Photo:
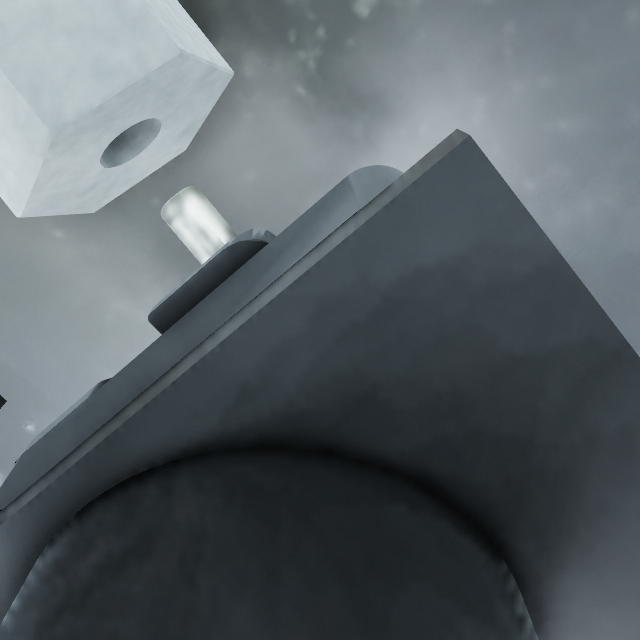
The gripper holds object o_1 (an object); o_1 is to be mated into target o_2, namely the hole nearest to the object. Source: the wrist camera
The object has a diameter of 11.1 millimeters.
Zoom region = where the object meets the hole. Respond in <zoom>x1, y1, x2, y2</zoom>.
<zoom>60, 80, 260, 280</zoom>
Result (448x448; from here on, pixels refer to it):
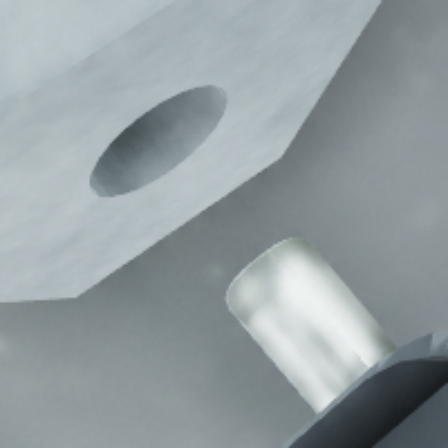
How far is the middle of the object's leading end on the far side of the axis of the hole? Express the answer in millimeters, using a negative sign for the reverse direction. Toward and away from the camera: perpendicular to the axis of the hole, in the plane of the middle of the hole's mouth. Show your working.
Leading end at (261, 265), hole at (159, 142)
Gap along the axis ≈ 15.0 mm
Pushed straight in, it lands at (173, 154)
Its miss has a component of 18.0 px away from the camera
Scale that way ≈ 3.47 px/mm
Offset = 18.0 / 3.47 = 5.2 mm
Final answer: 5.2
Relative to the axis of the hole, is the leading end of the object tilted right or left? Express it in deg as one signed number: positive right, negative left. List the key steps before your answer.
Leading end at (261, 265)
10 mm back along its center line: (322, 338)
If it were straight, that would be at (319, 338)
The difference has a component of 2.7 px right
At about 9.42 px/mm, that's 2.7 / 9.42 = 0.3 mm
Its tail end leans asin(0.3 / 10) = 2° that way, so its leading end points left
Final answer: -2
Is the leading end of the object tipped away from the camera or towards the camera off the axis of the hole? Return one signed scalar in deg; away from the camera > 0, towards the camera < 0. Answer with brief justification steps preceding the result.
Leading end at (261, 265)
10 mm back along its center line: (322, 338)
If it were straight, that would be at (319, 338)
The difference has a component of 1.3 px away from the camera
At about 1.97 px/mm, that's 1.3 / 1.97 = 0.7 mm
Its tail end leans asin(0.7 / 10) = 4° that way, so its leading end points towards the camera
Final answer: -4
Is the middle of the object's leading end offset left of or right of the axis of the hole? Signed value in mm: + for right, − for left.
0.4
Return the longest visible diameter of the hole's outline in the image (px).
167 px
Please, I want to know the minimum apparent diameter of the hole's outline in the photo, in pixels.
62 px
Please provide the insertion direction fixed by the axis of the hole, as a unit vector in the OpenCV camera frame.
[-0.62, -0.78, 0.01]
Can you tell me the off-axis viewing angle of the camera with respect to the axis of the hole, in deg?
70°
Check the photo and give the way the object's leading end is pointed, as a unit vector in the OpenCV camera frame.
[-0.64, -0.77, -0.06]
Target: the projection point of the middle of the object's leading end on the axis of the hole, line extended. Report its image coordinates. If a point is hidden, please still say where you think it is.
(249, 256)
